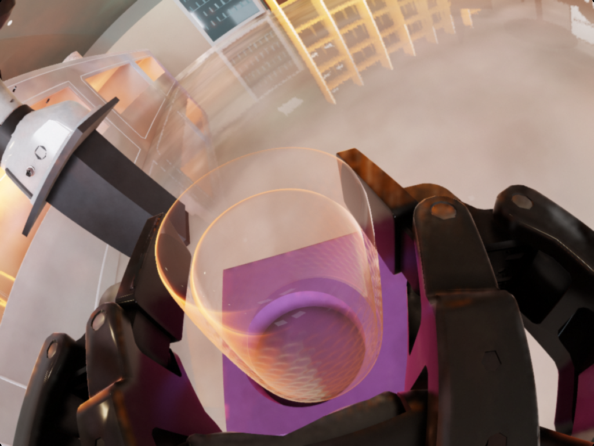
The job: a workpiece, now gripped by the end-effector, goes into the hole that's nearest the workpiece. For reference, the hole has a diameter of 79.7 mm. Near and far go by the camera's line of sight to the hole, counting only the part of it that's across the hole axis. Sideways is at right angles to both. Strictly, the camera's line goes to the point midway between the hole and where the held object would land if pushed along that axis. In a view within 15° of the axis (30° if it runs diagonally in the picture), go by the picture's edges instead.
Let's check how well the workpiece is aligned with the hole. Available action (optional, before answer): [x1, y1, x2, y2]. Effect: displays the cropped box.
[170, 146, 470, 446]
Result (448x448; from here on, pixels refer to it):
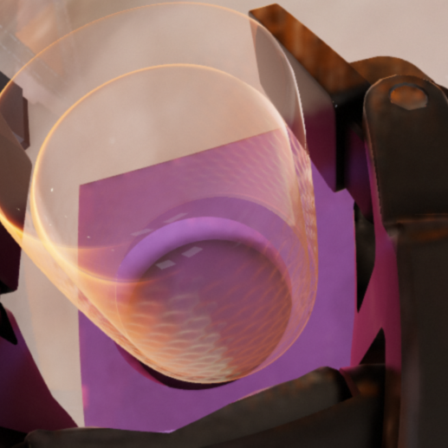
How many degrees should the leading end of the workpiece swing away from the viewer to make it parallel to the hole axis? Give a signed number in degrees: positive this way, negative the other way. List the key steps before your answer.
If it were straight, the workpiece would be seen about 24° from end-on
It's seen about 23° from end-on
Its tail end leans 24 - 23 = 1° toward the viewer, so its leading end points away from the viewer
Answer: -1
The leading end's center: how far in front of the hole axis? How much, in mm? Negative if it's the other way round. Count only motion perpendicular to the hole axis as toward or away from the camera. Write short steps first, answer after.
Leading end at (209, 279), hole at (195, 297)
Gap along the axis ≈ 20.4 mm
Pushed straight in, it lands at (219, 297)
Its miss has a component of 12.1 px toward the viewer
Scale that way ≈ 2.18 px/mm
Offset = 12.1 / 2.18 = 5.6 mm
Answer: 5.6
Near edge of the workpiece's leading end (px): (267, 366)
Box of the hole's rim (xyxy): [106, 216, 292, 389]
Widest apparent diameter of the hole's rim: 188 px
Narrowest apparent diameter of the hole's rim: 169 px
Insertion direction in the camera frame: [0.23, 0.71, 0.67]
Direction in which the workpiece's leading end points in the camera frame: [0.21, 0.70, 0.68]
